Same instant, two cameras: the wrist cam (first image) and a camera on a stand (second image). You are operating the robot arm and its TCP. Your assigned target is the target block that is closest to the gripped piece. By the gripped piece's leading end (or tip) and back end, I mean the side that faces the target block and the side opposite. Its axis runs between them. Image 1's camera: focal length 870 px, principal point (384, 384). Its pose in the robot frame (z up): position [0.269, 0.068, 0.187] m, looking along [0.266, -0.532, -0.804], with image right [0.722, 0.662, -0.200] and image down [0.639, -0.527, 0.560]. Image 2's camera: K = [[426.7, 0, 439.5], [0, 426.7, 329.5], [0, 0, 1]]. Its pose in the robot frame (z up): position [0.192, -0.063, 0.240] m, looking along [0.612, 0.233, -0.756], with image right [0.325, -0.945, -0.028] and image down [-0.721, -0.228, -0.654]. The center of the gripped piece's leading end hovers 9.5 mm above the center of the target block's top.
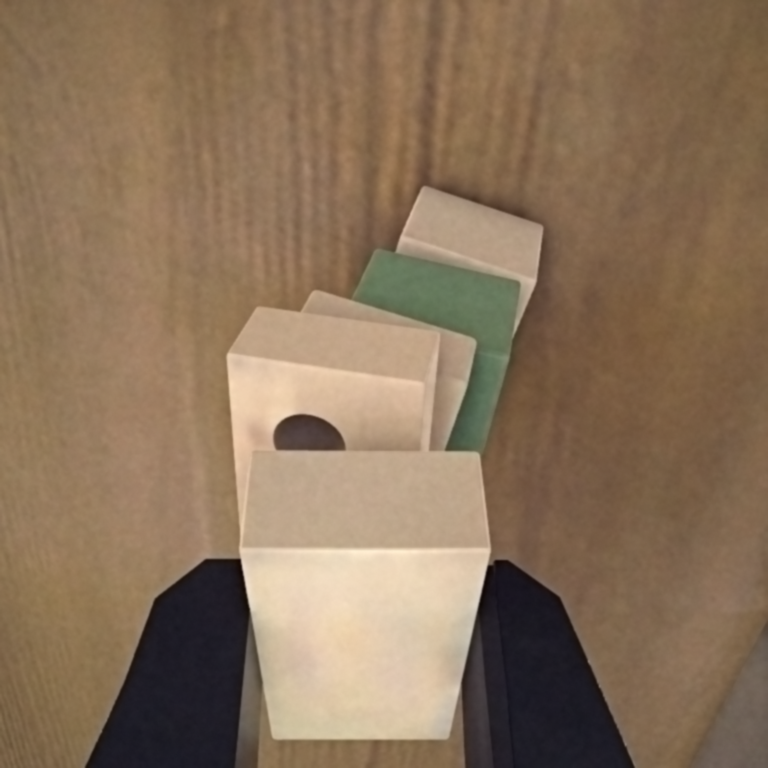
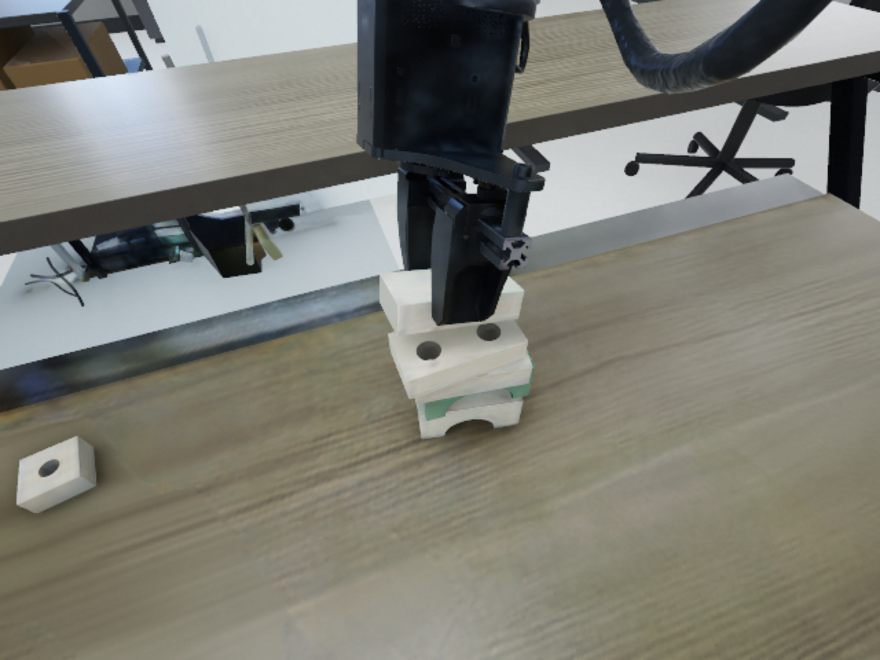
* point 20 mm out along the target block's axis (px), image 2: (457, 307)
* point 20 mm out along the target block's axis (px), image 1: (287, 613)
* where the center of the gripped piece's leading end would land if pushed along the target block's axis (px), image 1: (375, 525)
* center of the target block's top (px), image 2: (457, 337)
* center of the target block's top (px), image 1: (323, 518)
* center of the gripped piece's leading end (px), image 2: (449, 310)
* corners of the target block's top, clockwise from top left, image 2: (386, 333), (500, 298), (530, 341), (406, 382)

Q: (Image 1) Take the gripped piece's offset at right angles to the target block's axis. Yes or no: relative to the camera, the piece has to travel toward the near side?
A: No

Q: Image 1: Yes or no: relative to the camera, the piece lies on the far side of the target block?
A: No
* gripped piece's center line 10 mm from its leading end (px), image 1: (362, 629)
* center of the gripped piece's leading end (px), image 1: (362, 568)
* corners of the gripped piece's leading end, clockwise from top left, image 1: (249, 448), (480, 449), (443, 654), (276, 655)

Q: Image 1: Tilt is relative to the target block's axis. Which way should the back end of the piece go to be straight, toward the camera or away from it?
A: Toward the camera, by 9°.
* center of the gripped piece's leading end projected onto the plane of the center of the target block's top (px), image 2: (449, 324)

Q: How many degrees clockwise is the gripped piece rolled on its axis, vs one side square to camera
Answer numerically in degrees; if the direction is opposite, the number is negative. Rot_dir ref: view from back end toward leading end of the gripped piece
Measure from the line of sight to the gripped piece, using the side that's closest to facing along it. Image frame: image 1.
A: 1

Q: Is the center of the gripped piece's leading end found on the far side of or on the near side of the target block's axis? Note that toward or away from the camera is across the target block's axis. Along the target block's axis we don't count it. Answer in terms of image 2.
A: far side

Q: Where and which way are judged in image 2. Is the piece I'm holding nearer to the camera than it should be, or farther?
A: It's farther than it should be.

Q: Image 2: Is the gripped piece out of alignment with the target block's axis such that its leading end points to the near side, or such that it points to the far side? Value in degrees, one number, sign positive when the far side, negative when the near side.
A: -16

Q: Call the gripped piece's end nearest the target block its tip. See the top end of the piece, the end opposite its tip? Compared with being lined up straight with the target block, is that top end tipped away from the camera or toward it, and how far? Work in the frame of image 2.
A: Away from the camera, 16 degrees.
